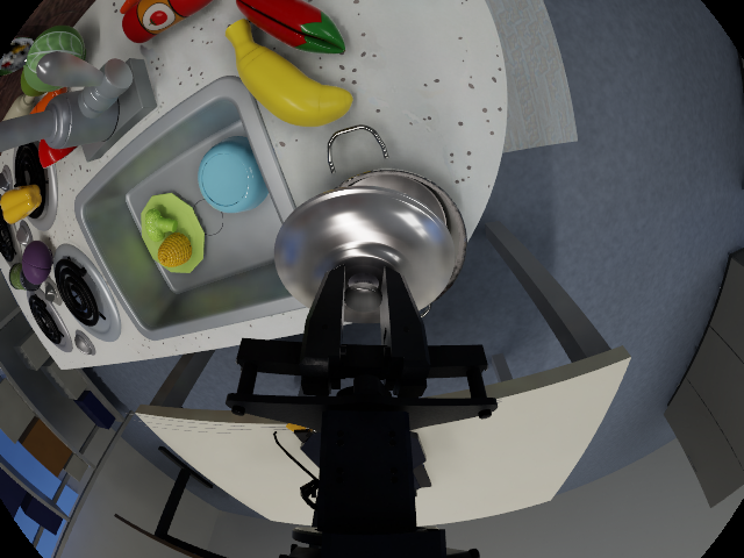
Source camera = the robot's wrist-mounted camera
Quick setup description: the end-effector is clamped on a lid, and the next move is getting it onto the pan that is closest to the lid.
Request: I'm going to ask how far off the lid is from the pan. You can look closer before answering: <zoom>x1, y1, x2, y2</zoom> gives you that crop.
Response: <zoom>200, 70, 510, 380</zoom>
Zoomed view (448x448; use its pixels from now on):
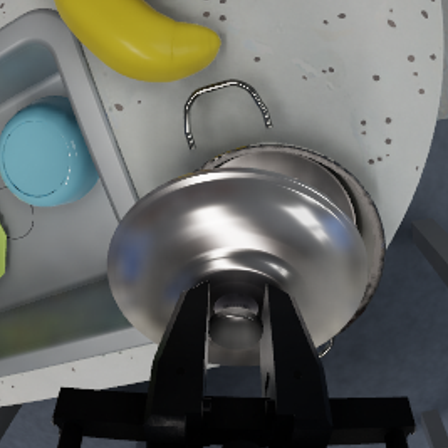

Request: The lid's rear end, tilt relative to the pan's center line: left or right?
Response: right

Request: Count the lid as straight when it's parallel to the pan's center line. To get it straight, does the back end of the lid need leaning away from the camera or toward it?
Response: Toward the camera

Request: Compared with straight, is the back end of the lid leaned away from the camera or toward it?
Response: Away from the camera

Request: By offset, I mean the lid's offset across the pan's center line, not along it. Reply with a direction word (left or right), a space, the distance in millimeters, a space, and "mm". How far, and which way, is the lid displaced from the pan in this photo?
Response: left 13 mm

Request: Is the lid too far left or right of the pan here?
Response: left
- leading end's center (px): [237, 284]
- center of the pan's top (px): [271, 260]
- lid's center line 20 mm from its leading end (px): [235, 324]
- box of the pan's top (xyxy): [156, 145, 385, 354]
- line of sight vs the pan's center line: 24°
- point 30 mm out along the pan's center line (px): [270, 294]
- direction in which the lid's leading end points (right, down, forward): [0.00, -0.71, 0.71]
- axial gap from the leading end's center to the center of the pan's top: 23 mm
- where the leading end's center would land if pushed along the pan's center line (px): [241, 259]
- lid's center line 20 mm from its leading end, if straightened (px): [232, 311]
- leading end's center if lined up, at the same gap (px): [270, 285]
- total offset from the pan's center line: 13 mm
